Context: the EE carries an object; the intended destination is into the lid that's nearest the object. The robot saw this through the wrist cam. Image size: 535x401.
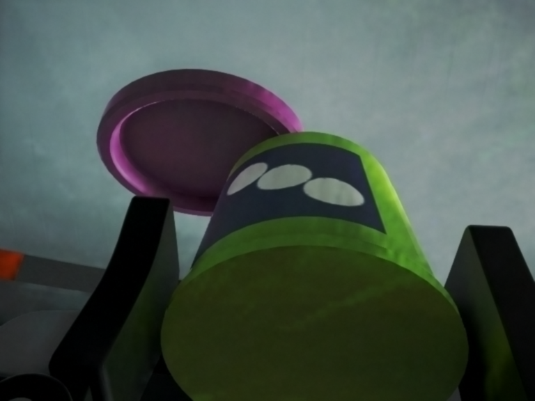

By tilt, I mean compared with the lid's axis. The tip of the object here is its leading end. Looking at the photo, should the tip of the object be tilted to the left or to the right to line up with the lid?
To the left.
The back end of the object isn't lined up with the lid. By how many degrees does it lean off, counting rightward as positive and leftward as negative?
-3°
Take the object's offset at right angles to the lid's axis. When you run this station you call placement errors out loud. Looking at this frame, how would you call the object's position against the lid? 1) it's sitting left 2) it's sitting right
2
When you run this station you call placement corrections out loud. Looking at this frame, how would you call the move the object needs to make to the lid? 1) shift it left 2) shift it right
1
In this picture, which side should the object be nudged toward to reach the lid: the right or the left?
It should be nudged toward the left.
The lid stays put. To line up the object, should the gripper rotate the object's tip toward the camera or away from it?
Rotate the tip 21° toward the camera.
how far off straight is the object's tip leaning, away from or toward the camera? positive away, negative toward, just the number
+21°
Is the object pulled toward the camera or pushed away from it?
pulled
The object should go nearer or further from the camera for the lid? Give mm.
Further, 2.9 mm.
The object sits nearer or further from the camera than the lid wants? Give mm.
Nearer, 2.9 mm.
